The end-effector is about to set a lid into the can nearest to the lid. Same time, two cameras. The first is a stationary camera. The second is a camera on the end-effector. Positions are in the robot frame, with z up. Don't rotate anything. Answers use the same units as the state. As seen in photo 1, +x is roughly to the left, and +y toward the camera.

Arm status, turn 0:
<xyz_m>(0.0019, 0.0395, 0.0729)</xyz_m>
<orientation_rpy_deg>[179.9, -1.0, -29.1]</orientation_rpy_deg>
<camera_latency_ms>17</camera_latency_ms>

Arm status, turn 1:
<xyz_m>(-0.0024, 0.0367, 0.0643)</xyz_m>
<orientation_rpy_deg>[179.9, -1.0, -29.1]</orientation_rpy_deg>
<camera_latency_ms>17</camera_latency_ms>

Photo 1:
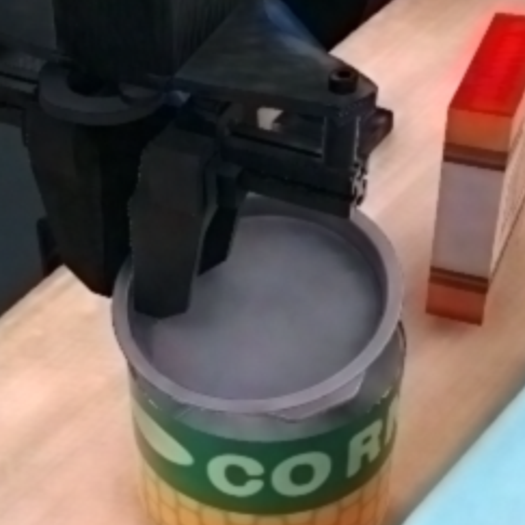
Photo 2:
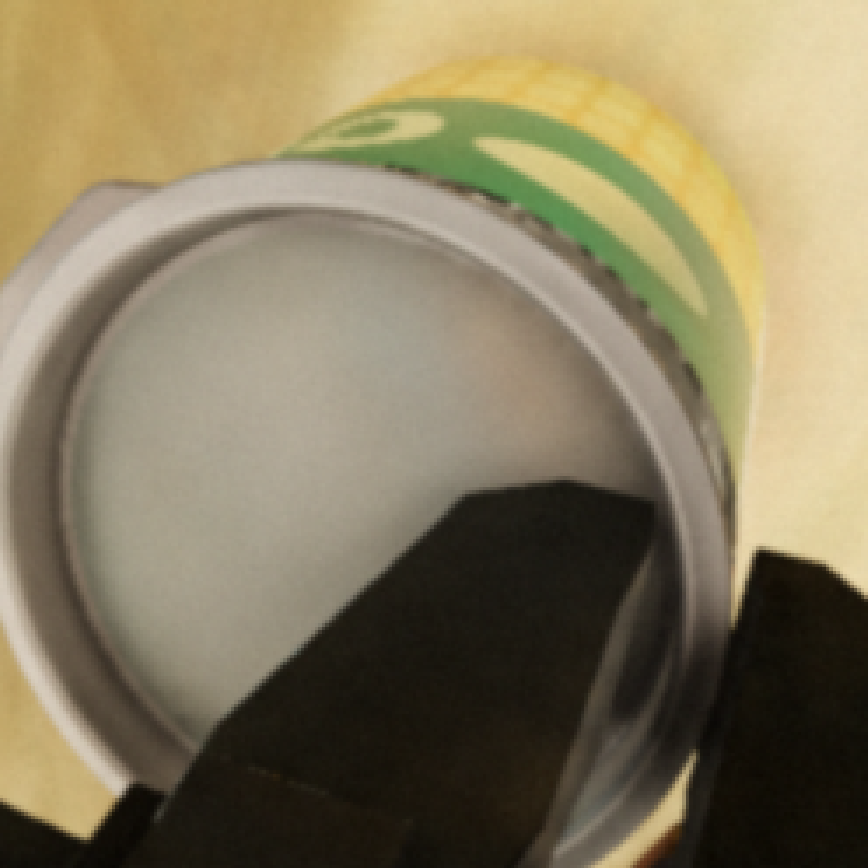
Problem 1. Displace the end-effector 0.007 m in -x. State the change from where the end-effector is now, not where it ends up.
(-0.0070, 0.0000, 0.0000)
